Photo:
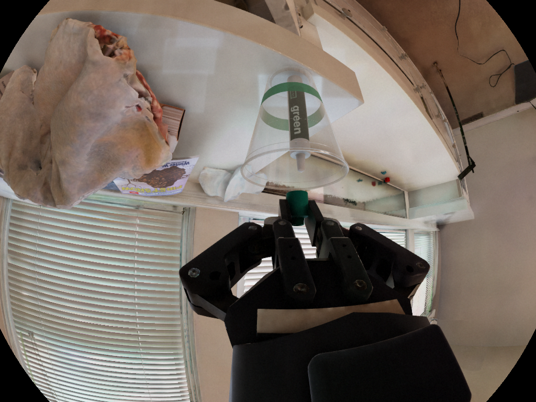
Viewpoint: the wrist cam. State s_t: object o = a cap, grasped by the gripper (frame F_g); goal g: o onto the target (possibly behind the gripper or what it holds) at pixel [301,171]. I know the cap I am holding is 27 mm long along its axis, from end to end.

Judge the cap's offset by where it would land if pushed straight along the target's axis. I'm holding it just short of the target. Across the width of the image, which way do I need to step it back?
To the right.
